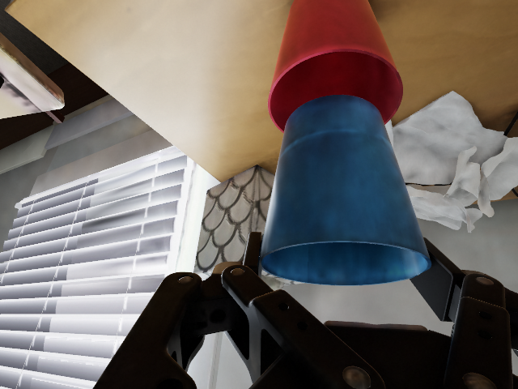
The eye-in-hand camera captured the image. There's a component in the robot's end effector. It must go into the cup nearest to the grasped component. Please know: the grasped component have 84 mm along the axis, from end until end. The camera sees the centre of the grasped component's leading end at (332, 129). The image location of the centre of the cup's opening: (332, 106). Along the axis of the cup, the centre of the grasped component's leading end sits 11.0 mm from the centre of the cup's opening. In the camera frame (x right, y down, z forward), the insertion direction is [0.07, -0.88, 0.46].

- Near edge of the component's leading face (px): (329, 94)
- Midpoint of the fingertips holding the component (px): (331, 243)
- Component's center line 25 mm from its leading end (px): (333, 164)
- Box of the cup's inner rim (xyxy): [270, 51, 400, 144]
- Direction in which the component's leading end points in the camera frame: [0.07, -0.88, 0.47]
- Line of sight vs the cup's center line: 47°
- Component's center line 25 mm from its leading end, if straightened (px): (333, 164)
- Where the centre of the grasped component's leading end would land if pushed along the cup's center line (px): (331, 115)
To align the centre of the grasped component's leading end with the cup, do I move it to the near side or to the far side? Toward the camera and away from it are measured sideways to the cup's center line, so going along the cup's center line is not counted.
Near side
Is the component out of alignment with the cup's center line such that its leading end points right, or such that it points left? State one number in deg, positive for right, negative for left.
0
